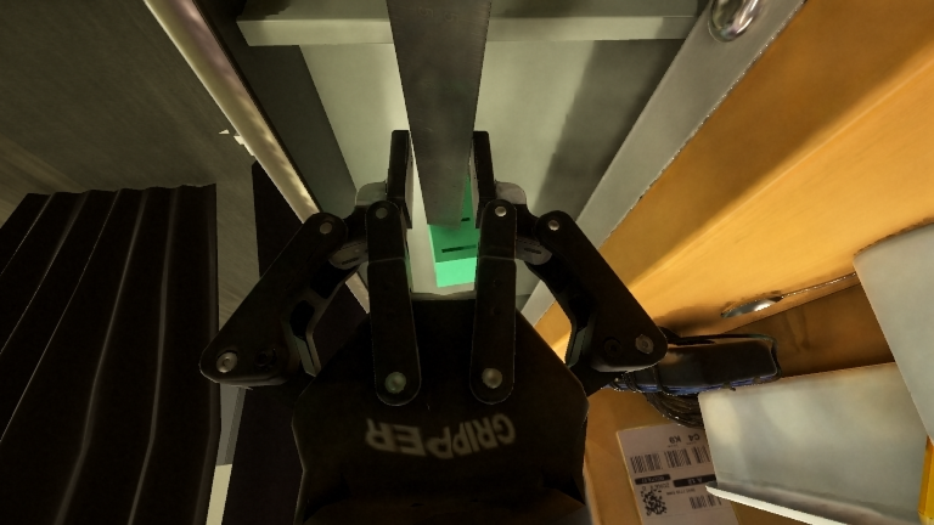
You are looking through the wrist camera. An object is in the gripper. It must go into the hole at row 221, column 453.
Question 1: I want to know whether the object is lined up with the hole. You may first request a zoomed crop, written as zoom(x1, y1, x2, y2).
zoom(350, 100, 550, 300)
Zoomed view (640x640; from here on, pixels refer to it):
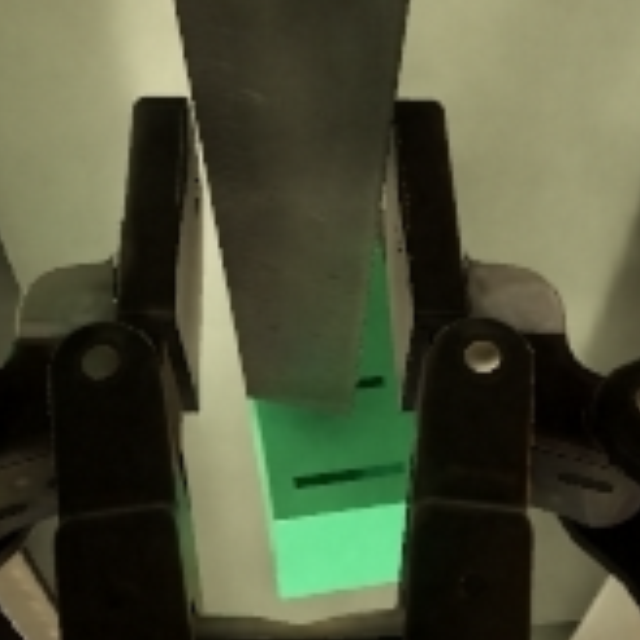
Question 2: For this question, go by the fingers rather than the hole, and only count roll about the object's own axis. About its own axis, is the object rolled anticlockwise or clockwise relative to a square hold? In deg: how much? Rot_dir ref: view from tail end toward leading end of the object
12° clockwise
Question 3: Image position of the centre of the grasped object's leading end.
(299, 406)
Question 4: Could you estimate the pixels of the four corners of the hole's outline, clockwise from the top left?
(277, 389), (383, 375), (385, 385), (279, 399)
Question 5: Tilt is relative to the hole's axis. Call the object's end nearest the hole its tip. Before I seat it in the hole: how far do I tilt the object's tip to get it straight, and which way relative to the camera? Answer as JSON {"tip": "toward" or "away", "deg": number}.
{"tip": "toward", "deg": 16}
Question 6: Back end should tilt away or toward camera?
away
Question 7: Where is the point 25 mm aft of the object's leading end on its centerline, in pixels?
(298, 372)
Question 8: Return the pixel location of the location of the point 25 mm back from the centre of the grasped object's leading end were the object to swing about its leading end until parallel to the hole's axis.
(298, 345)
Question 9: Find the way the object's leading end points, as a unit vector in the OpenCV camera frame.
[-0.06, 0.20, 0.98]
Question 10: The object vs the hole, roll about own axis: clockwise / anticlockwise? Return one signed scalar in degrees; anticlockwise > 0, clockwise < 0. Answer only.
-20
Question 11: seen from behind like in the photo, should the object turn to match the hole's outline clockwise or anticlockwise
anticlockwise
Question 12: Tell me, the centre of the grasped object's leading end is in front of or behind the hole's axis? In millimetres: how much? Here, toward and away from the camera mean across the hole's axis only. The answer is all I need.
13 mm in front
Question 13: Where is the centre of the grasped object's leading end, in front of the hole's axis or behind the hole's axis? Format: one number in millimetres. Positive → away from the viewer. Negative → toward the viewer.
-13
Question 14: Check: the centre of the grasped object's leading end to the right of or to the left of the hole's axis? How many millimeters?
8 mm left
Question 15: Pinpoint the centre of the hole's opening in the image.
(331, 387)
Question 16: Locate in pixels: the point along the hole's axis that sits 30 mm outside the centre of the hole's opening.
(333, 315)
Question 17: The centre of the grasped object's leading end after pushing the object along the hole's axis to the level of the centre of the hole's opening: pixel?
(300, 430)
